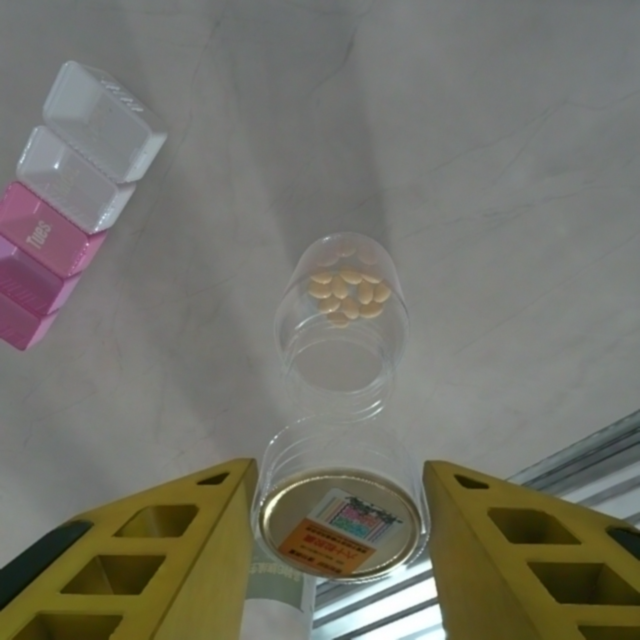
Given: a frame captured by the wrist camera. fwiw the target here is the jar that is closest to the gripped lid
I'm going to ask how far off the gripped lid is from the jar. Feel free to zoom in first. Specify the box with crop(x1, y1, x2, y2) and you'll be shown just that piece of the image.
crop(220, 290, 510, 580)
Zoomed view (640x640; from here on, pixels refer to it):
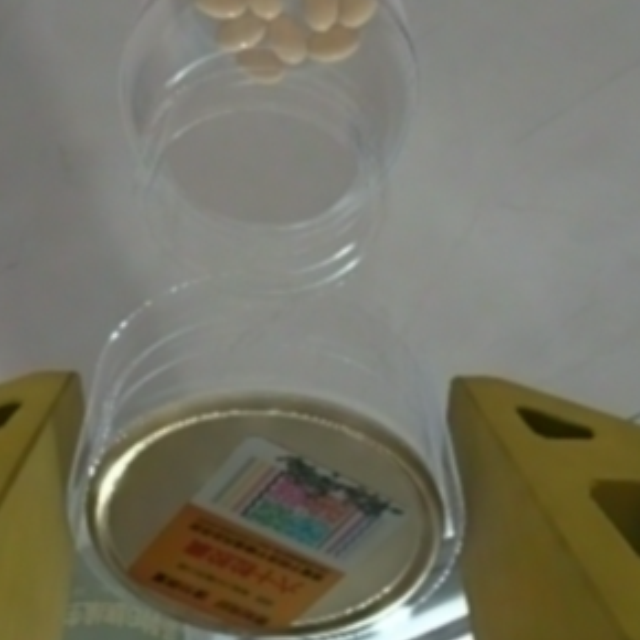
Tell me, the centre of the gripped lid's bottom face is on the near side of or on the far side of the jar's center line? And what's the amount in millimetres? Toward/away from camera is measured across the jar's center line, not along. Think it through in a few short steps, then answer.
Leading end at [264, 407], jar at [256, 209]
Gap along the axis ≈ 22.7 mm
Pushed straight on, it lands at [271, 276]
Its miss has a component of 65.5 px to the far side
Scale that way ≈ 6.05 px/mm
Offset = 65.5 / 6.05 = 10.8 mm
Final answer: 10.8 mm to the far side
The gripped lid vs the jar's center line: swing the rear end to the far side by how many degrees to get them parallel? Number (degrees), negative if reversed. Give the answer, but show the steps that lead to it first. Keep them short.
If it were straight, the gripped lid would be seen about 47° from end-on
It's seen about 47° from end-on
Its rear end leans 47 - 47 = 0°
Final answer: 0
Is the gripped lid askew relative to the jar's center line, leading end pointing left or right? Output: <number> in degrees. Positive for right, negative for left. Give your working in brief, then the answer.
Leading end at [264, 407]
10 mm back along its center line: [263, 485]
If it were straight, that would be at [260, 485]
The difference has a component of 2.9 px right
At about 9.83 px/mm, that's 2.9 / 9.83 = 0.3 mm
Its rear end leans asin(0.3 / 10) = 2° that way, so its leading end points left
Final answer: -2
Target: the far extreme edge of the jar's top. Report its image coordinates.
[250, 308]
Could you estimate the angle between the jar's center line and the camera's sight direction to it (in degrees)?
35
